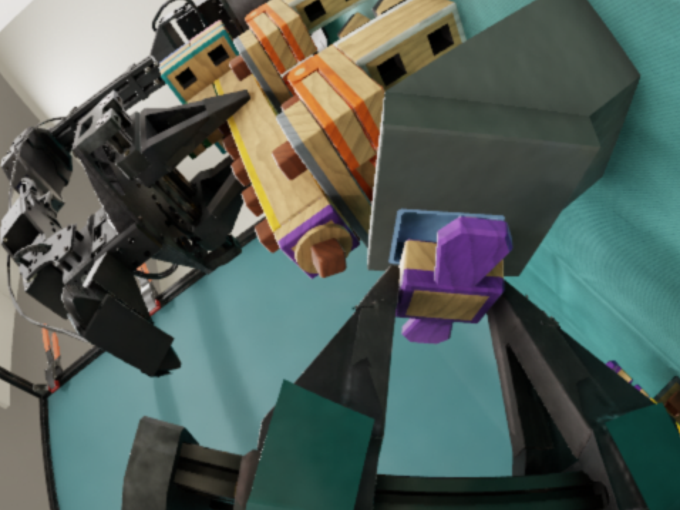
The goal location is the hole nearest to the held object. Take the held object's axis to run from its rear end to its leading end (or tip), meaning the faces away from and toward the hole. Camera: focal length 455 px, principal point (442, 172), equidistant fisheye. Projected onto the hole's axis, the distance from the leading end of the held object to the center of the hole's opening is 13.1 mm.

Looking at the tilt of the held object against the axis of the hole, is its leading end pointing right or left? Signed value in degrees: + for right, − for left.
4

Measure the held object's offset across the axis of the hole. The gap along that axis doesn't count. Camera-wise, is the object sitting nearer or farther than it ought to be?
nearer

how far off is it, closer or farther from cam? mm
closer, 6.4 mm

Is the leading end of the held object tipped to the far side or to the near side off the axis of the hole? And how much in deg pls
3° to the near side

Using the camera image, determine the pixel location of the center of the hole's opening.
(443, 241)

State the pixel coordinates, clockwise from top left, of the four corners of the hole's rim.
(402, 211), (499, 218), (476, 265), (393, 261)

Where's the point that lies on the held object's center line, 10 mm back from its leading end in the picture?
(445, 290)

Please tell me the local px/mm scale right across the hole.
2.7

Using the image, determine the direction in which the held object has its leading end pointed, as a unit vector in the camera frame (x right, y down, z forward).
[0.02, -0.79, 0.61]

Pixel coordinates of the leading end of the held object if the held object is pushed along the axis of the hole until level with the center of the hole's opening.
(443, 232)

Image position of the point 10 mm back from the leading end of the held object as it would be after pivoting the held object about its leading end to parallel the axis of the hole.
(447, 289)
